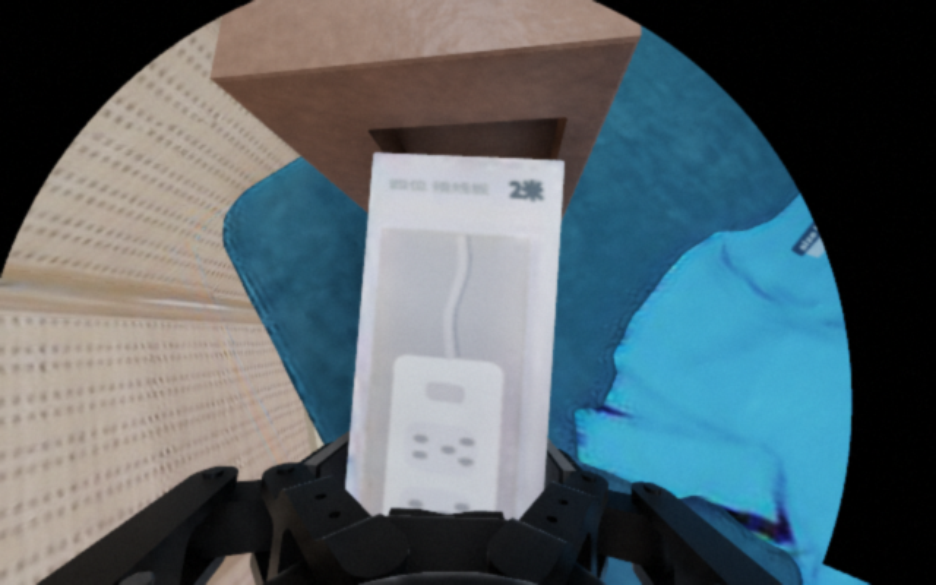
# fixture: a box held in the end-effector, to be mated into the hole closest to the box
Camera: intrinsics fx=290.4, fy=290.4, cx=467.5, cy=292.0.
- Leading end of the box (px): (471, 186)
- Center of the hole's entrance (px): (472, 170)
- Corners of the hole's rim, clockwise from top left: (366, 129), (567, 117), (547, 199), (417, 201)
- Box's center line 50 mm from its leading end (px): (463, 283)
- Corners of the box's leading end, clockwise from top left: (372, 150), (565, 158), (537, 210), (412, 203)
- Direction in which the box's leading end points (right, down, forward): [0.08, -1.00, 0.03]
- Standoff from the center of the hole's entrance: 0.0095 m
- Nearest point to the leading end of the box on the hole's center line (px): (472, 187)
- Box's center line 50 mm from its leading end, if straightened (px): (465, 282)
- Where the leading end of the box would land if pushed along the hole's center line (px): (471, 169)

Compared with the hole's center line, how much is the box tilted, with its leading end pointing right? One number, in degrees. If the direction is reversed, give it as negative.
+1.3

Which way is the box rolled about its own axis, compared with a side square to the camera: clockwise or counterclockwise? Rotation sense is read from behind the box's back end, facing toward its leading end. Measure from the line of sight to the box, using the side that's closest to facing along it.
Counterclockwise

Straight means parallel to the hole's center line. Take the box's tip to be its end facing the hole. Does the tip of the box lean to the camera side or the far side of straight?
It leans to the camera side, by 6.3°.

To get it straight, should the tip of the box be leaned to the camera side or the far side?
Lean it 6.3° to the far side.

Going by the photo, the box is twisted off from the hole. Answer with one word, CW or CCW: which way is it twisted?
CW

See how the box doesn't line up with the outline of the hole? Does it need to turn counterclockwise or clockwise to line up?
counterclockwise
